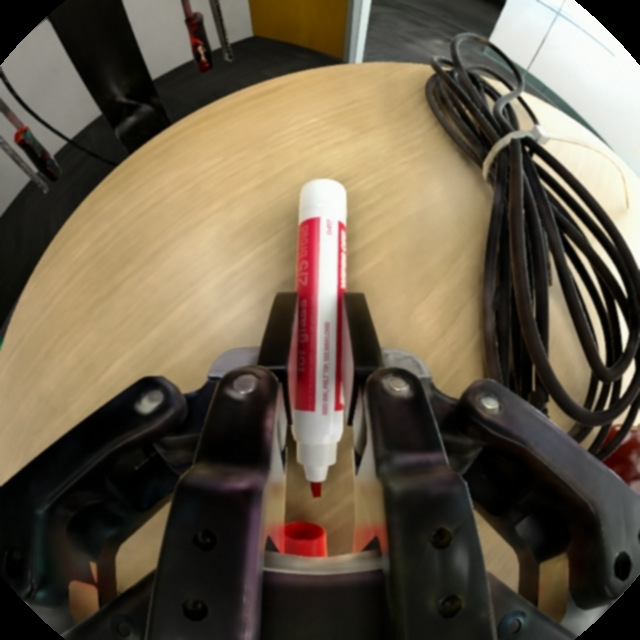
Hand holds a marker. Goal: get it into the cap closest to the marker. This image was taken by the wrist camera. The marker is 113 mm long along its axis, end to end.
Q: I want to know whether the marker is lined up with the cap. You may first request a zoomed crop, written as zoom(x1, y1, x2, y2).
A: zoom(220, 390, 410, 580)
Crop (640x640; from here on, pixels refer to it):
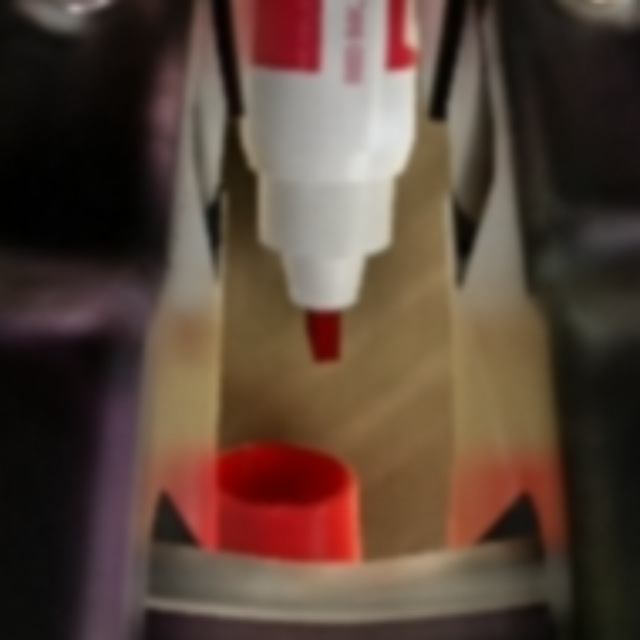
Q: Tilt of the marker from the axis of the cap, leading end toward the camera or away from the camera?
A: away
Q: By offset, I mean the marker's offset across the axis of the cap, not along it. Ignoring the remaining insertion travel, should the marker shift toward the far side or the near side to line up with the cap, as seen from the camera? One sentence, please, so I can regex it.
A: It should shift toward the near side.
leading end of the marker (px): [324, 357]
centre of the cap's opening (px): [278, 475]
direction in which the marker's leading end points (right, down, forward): [-0.02, 0.98, -0.20]
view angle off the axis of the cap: 61°
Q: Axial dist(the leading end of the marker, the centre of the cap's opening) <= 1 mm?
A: no
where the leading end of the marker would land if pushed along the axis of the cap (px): [321, 469]
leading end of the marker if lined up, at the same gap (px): [280, 362]
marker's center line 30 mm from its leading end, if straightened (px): [331, 73]
